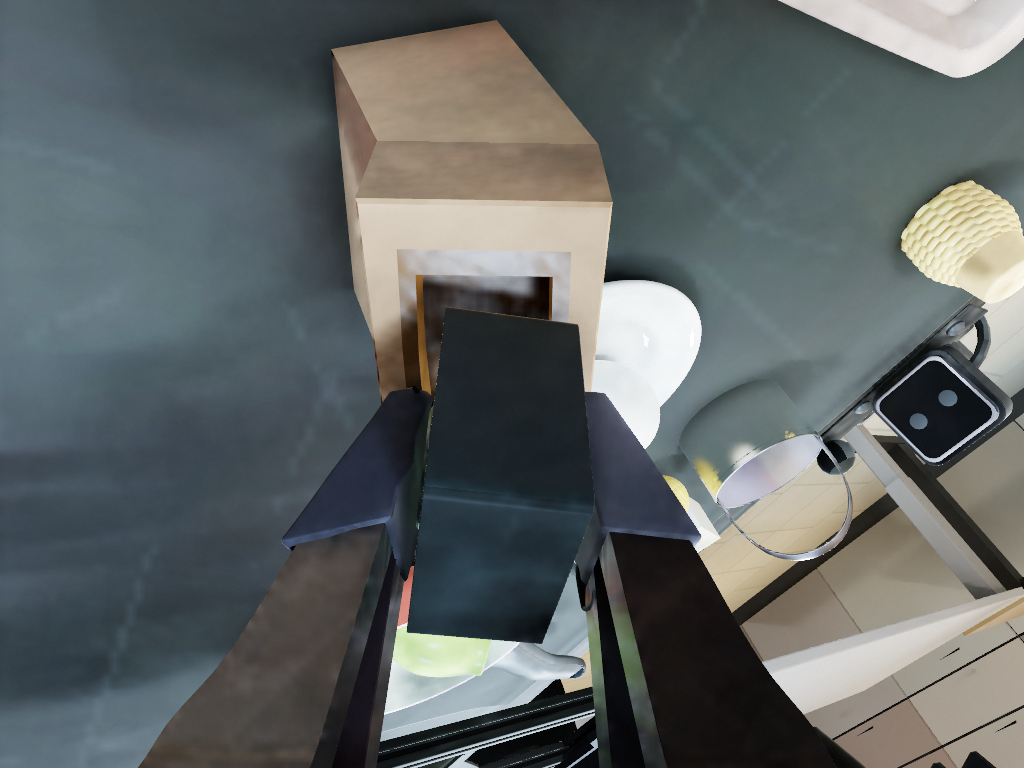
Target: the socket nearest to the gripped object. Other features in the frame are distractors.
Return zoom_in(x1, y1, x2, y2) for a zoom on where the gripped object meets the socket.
zoom_in(260, 170, 780, 690)
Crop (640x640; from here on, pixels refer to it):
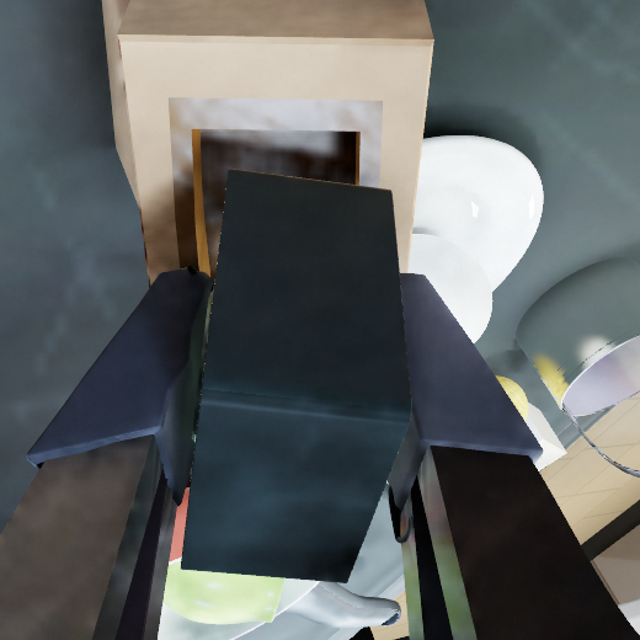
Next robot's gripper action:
Swing the gripped object's back end 4° towards the camera, pivoting on its leading end. Turn it 8° counterclockwise, as seen from its back end. Shift the gripped object 2.1 mm left and 1.5 mm towards the camera. Then slide it straight in.
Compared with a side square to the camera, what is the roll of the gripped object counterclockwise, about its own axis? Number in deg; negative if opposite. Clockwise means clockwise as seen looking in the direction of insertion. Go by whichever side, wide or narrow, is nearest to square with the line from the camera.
-7
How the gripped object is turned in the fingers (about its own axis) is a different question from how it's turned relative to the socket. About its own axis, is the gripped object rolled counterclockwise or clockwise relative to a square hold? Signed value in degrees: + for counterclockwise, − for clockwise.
-7
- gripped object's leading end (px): (290, 274)
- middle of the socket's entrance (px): (276, 244)
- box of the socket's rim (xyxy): [187, 128, 364, 340]
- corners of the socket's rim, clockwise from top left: (187, 128), (364, 131), (350, 340), (204, 338)
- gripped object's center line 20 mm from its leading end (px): (286, 386)
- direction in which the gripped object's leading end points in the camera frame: [0.01, -0.69, 0.73]
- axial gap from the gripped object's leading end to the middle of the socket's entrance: 4.9 mm
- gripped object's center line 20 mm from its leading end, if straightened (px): (288, 378)
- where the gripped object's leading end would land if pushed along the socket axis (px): (291, 253)
